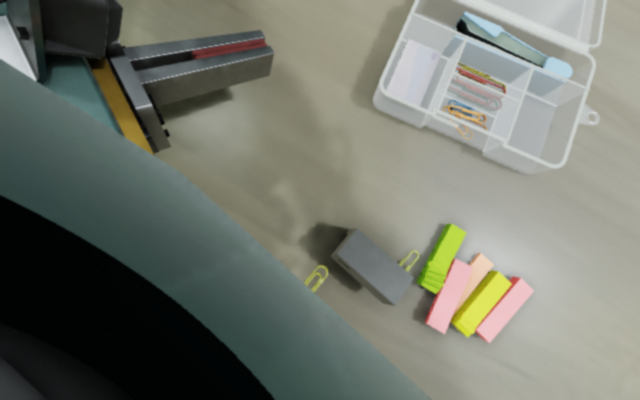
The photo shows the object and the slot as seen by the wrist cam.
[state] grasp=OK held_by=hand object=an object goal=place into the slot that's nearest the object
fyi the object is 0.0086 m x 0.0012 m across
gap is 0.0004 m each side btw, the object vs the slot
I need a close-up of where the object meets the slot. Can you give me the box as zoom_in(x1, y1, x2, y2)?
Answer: zoom_in(270, 220, 370, 320)
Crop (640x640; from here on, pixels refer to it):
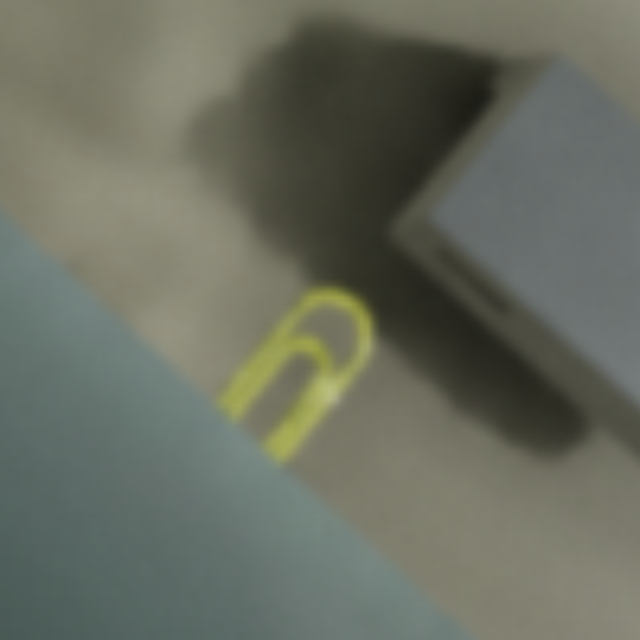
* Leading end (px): [356, 299]
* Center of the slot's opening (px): [473, 282]
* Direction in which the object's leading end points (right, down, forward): [0.65, -0.72, 0.23]
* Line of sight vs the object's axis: 87°
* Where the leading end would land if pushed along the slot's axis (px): [410, 233]
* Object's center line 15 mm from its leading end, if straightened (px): [256, 423]
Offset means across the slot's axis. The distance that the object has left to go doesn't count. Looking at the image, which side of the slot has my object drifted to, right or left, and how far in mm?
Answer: Left, 8 mm
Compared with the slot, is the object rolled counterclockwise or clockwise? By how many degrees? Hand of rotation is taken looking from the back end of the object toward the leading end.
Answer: Can't tell exactly from this view: probably between 10° clockwise and 24° counterclockwise. A closer look or another angle would help.
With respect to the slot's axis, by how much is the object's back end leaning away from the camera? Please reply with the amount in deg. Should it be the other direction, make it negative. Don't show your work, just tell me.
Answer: 6
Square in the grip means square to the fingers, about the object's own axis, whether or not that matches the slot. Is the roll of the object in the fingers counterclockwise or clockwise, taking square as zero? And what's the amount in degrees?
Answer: Hard to tell from this view: probably between 10° clockwise and 24° counterclockwise. I'd look again from closer, or from another side.
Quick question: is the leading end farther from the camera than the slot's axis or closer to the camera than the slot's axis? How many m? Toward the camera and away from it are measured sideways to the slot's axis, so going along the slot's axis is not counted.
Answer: Unclear from this view: probably between 0.004 m closer and 0.009 m farther. I'd look again from closer, or from another side.
